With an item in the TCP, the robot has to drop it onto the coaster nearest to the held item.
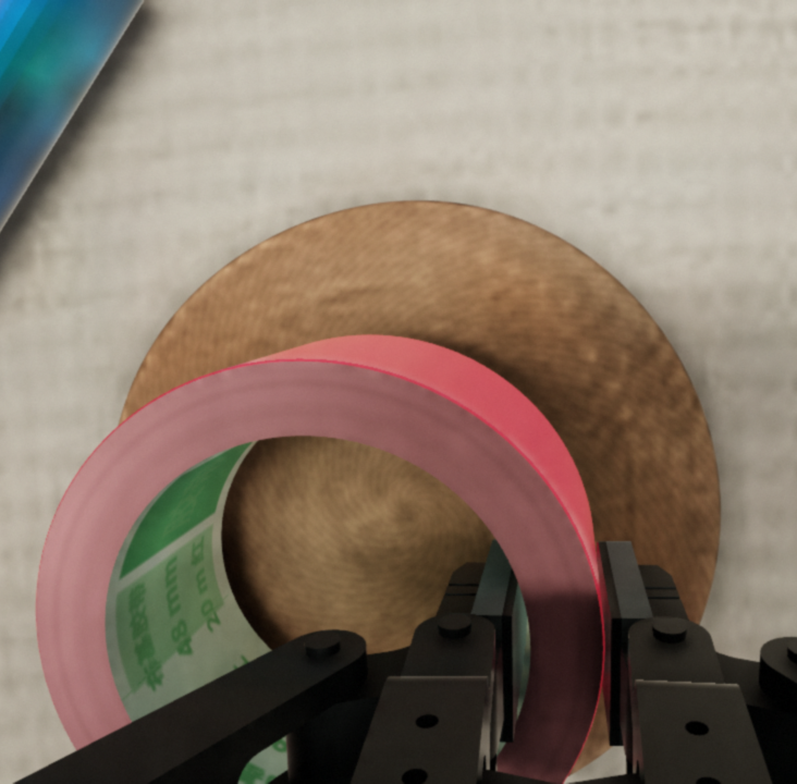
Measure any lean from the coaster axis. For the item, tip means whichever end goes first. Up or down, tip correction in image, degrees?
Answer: Down 7.3°

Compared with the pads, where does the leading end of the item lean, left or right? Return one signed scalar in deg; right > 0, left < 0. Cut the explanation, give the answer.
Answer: 0.1

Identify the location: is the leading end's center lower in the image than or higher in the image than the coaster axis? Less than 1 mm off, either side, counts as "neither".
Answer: lower

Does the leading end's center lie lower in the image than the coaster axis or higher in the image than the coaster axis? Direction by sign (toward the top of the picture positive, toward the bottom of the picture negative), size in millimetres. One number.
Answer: -5.7

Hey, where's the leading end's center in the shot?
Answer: (378, 549)

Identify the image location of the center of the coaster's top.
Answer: (410, 513)

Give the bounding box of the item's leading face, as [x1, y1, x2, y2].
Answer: [168, 334, 594, 744]

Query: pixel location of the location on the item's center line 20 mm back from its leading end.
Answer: (355, 584)

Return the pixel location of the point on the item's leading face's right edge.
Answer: (594, 551)

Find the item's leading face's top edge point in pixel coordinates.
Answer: (370, 334)

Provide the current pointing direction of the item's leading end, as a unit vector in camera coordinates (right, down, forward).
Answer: [0.05, -0.16, 0.99]

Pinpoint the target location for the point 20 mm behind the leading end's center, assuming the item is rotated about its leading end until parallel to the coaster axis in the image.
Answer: (356, 572)

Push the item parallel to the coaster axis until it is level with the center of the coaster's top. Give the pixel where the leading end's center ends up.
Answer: (391, 535)

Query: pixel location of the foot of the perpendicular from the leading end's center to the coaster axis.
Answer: (398, 525)
